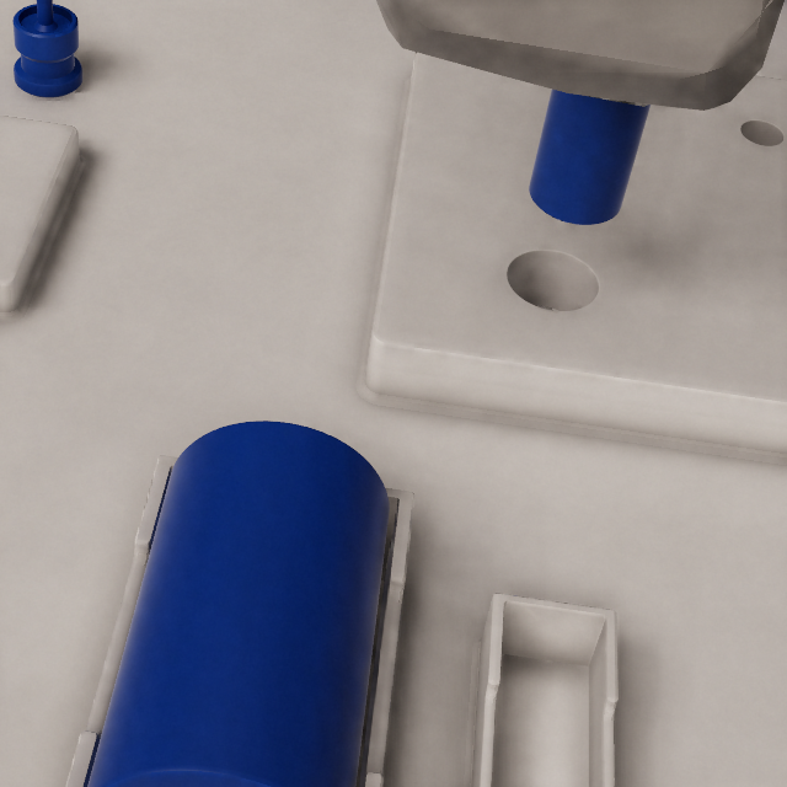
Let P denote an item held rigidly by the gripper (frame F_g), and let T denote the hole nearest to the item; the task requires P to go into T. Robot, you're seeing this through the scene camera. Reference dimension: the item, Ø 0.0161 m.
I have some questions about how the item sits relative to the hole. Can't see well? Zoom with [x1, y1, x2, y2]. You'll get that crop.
[390, 30, 780, 420]
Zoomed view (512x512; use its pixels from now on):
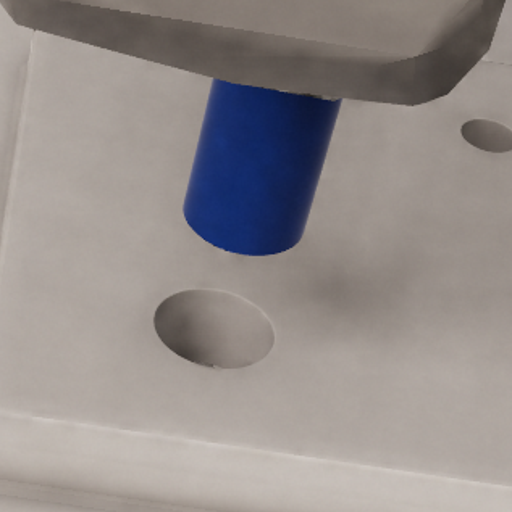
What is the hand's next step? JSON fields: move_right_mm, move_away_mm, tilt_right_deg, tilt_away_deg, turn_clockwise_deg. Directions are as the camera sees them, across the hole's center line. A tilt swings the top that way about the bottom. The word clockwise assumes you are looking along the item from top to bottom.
{"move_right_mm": -0.2, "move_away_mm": 2.9, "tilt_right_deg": -1, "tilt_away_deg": 0, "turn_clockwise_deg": 0}
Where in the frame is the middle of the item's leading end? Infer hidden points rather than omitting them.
(243, 219)
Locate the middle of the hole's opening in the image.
(214, 327)
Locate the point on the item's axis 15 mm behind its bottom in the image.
(267, 124)
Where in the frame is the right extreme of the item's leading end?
(303, 234)
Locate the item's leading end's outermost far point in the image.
(251, 185)
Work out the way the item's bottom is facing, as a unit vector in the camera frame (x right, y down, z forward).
[-0.12, 0.70, 0.70]
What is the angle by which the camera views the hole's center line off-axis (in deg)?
51 degrees
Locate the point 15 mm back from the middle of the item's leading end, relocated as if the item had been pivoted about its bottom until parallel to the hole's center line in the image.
(266, 124)
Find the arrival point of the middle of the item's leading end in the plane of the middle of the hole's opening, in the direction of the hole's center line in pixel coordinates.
(213, 340)
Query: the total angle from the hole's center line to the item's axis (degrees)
1 degree
